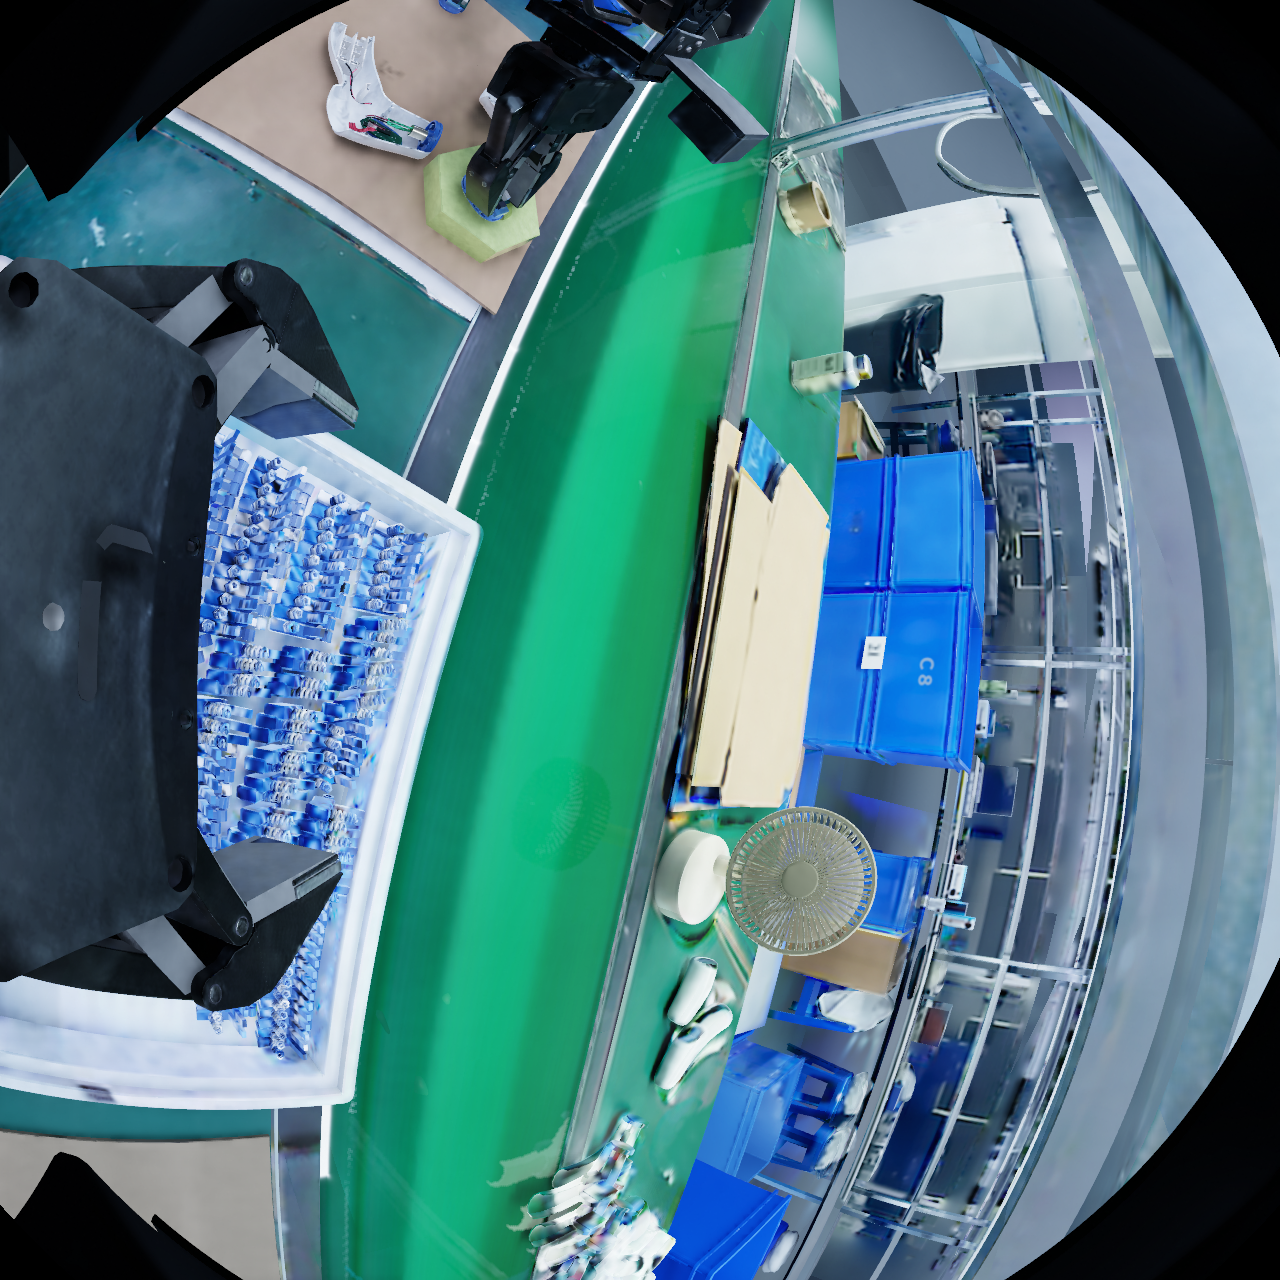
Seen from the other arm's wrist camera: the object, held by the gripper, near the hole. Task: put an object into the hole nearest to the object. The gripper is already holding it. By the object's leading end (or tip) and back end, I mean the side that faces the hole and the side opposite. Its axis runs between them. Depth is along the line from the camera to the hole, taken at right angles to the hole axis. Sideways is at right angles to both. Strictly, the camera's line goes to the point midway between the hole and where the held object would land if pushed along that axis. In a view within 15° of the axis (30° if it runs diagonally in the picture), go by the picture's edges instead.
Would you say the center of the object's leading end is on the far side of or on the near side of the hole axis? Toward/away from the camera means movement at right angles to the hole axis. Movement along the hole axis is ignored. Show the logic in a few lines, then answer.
Leading end at (481, 198), hole at (491, 194)
Gap along the axis ≈ 4.8 mm
Pushed straight in, it lands at (477, 201)
Its miss has a component of 14.7 px to the near side
Scale that way ≈ 0.82 px/mm
Offset = 14.7 / 0.82 = 17.9 mm
Answer: Near side
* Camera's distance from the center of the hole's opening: 52.0 cm
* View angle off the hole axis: 50°
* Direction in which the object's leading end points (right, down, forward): [-0.76, -0.03, 0.65]
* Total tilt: 1°
